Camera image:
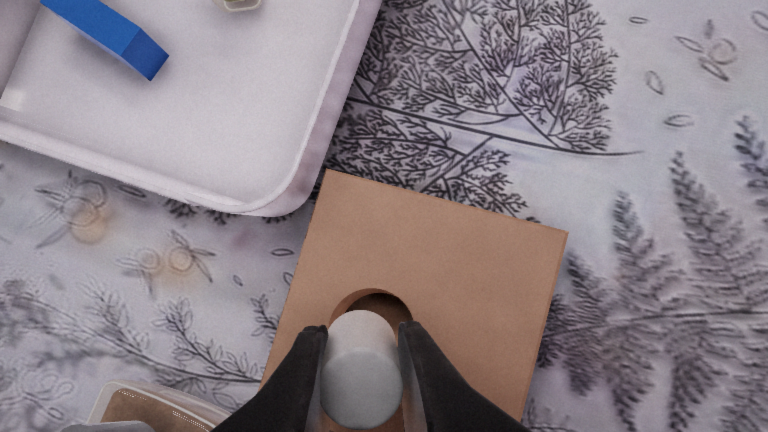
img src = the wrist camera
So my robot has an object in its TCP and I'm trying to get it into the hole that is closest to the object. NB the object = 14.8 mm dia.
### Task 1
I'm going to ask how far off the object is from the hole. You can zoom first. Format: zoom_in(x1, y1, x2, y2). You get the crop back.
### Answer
zoom_in(280, 240, 470, 430)
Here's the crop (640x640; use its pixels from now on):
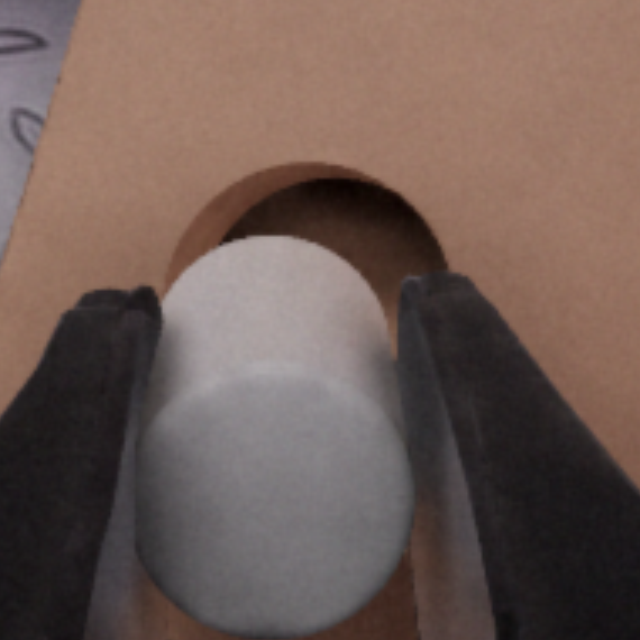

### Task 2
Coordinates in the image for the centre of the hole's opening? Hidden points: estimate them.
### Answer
(307, 310)

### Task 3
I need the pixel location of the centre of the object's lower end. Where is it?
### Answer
(270, 352)

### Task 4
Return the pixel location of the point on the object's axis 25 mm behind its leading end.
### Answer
(271, 482)

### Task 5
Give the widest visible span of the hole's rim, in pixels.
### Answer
300 px

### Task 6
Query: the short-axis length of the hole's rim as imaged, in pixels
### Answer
291 px

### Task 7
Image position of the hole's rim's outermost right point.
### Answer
(455, 310)

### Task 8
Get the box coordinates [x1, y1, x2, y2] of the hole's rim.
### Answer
[161, 162, 454, 461]

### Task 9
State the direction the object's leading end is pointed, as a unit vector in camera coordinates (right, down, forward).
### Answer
[-0.03, -0.10, 0.99]

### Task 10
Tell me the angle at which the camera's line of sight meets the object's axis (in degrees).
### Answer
16°

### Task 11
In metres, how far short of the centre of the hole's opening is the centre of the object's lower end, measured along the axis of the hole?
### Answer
Can't tell exactly from nearly end-on: probably 0.005 to 0.024 m. A side view would settle it.

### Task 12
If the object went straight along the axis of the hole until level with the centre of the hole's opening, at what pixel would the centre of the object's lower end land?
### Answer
(308, 353)

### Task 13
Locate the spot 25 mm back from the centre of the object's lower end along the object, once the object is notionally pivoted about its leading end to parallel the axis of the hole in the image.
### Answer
(198, 348)

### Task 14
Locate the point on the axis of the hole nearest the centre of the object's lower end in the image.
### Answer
(269, 304)

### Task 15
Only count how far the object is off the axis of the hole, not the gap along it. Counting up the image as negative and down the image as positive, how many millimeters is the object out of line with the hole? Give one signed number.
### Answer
+3 mm

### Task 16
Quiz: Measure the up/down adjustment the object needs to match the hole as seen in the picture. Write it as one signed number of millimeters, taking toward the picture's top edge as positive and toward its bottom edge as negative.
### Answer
+3 mm

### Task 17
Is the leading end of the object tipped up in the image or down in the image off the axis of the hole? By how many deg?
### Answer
Up, 16°

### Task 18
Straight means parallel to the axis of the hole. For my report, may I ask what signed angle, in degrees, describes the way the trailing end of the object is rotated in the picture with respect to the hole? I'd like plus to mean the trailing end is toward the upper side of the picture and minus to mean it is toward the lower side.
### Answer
-16°

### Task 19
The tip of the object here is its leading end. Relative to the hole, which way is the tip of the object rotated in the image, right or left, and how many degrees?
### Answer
Left, 8 degrees

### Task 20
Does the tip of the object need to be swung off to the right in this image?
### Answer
Yes.
